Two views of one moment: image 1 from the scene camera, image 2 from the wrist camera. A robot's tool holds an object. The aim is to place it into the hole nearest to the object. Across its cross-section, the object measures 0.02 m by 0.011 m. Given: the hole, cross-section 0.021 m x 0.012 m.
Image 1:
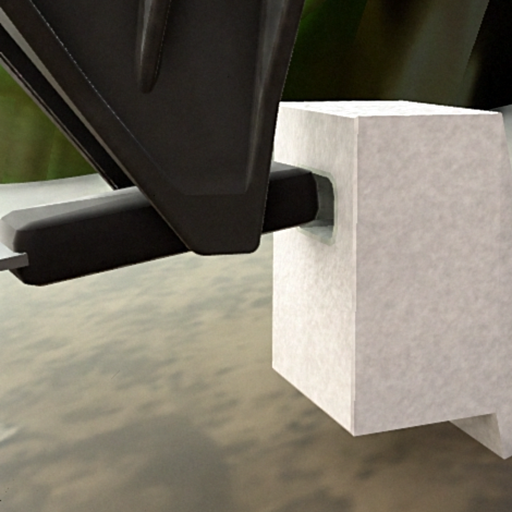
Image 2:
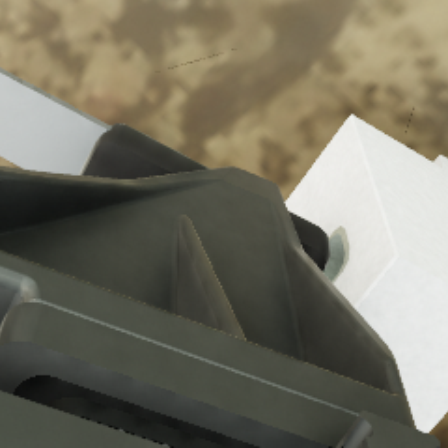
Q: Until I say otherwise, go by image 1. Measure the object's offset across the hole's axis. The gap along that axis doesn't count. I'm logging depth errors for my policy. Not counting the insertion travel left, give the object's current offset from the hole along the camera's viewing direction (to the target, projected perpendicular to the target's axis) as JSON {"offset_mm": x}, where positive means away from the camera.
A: {"offset_mm": 1}
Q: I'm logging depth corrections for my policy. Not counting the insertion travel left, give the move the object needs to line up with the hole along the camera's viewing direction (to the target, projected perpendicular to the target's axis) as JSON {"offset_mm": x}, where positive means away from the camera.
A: {"offset_mm": -1}
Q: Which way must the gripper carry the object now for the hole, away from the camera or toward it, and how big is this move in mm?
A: Toward the camera, 1 mm.
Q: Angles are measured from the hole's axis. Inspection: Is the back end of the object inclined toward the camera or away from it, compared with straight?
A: The back end is inclined 4° toward the camera.
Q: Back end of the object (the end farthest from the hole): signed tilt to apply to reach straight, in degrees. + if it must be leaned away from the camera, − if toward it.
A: 4°
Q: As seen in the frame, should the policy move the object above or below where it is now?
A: Below
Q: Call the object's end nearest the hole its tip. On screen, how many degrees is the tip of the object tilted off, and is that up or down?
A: 8°, up
